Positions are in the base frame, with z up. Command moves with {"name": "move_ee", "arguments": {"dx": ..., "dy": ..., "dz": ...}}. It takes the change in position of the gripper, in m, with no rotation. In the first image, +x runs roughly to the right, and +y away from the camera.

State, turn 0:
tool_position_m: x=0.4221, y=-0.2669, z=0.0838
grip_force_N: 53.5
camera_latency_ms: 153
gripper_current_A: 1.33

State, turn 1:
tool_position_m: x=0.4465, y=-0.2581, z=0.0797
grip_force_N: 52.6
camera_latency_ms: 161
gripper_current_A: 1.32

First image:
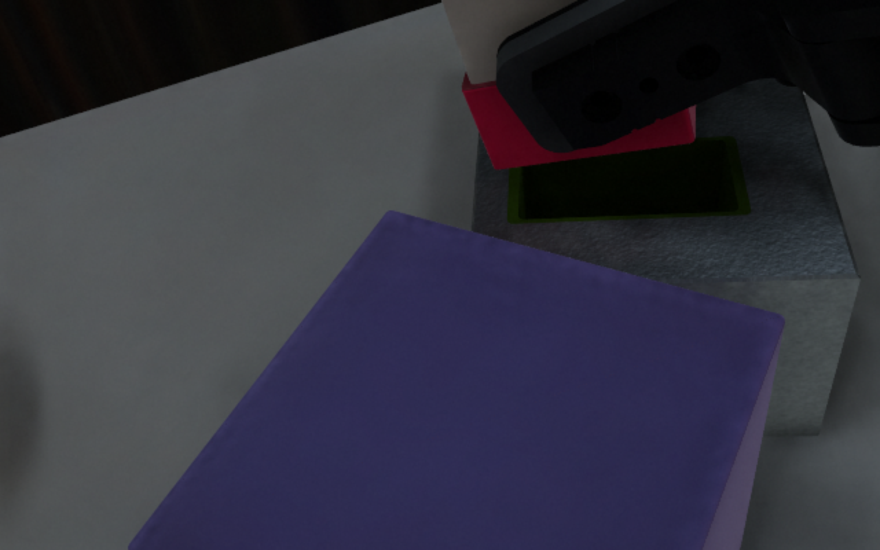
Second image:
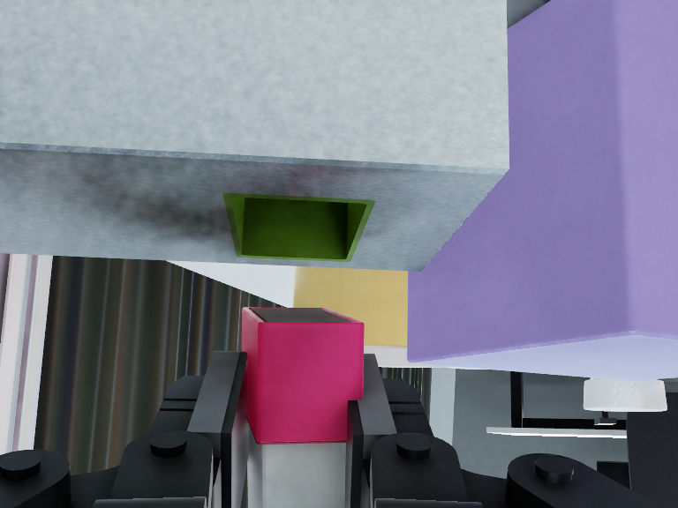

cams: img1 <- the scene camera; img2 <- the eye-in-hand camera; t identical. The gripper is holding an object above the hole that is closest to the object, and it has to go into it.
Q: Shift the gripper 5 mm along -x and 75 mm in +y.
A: {"name": "move_ee", "arguments": {"dx": -0.0050, "dy": 0.0750, "dz": 0.0000}}
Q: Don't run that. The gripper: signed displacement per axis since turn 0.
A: x=0.0244, y=0.0088, z=-0.0041
